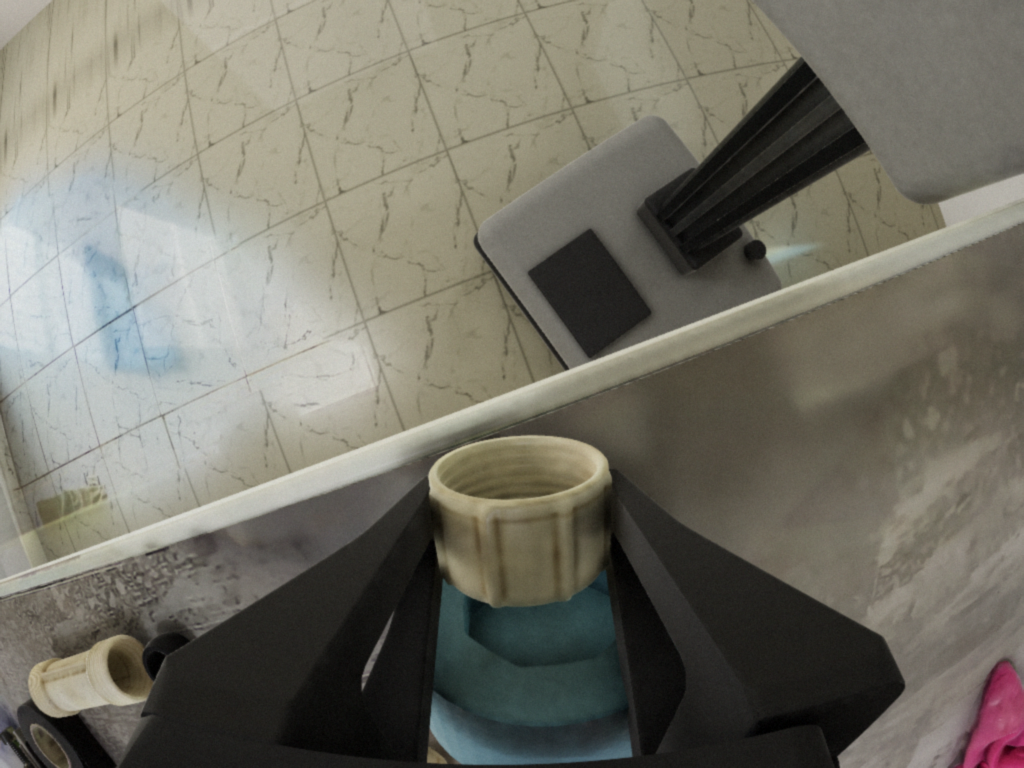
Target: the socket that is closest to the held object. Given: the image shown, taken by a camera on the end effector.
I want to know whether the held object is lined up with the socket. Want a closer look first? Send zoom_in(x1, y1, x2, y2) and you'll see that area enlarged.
zoom_in(380, 380, 710, 710)
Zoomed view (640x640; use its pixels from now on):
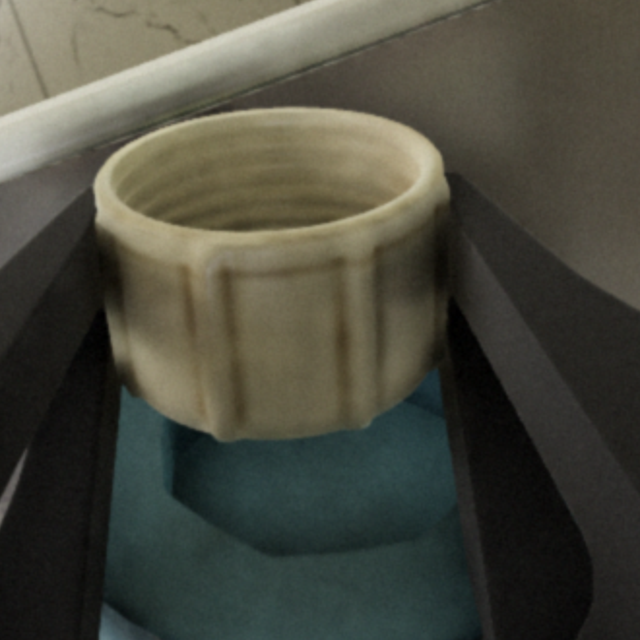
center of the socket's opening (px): (324, 429)
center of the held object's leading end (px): (281, 356)
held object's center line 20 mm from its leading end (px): (270, 204)
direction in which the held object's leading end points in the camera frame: [0.07, 0.97, 0.22]
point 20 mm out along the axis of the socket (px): (318, 305)
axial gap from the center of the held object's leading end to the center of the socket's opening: 13 mm
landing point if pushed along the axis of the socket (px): (287, 436)
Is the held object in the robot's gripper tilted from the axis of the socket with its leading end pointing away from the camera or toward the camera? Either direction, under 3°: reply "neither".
toward
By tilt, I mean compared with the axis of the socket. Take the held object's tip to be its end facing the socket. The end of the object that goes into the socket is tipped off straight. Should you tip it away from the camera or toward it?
away
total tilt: 7°
